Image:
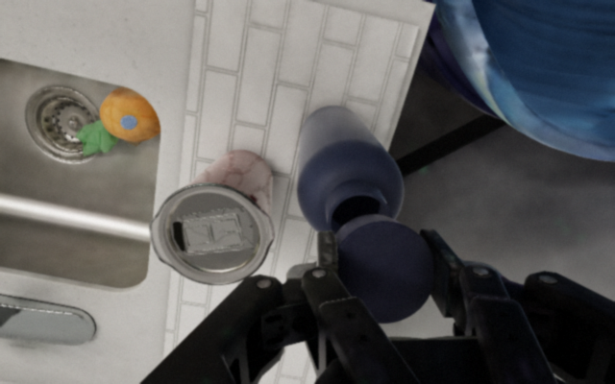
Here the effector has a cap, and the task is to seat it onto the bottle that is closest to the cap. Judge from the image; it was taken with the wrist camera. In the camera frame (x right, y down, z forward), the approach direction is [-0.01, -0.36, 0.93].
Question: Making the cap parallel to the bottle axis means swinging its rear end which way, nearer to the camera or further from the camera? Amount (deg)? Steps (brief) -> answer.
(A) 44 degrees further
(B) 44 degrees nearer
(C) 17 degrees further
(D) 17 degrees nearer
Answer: If it were straight, the cap would be seen about 33° from end-on
It's seen about 16° from end-on
Its rear end leans 33 - 16 = 17° nearer to the camera, so its leading end points further from the camera
So: C
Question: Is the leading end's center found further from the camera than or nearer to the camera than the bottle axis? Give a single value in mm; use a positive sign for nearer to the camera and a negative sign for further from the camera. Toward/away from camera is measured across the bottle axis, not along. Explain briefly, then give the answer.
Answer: Leading end at [372, 257], bottle at [359, 222]
Gap along the axis ≈ 34.2 mm
Pushed straight on, it lands at [361, 226]
Its miss has a component of 4.4 px further from the camera
Scale that way ≈ 1.59 px/mm
Offset = 4.4 / 1.59 = 2.8 mm
So: -2.8
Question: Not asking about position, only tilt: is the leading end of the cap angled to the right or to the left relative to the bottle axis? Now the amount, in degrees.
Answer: Left, 5 degrees
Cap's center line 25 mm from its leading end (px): [382, 271]
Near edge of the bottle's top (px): [350, 193]
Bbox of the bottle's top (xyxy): [327, 191, 392, 250]
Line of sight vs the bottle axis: 27 degrees
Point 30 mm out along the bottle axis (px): [368, 249]
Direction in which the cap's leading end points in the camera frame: [0.00, -0.05, 1.00]
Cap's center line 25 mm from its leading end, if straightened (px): [382, 289]
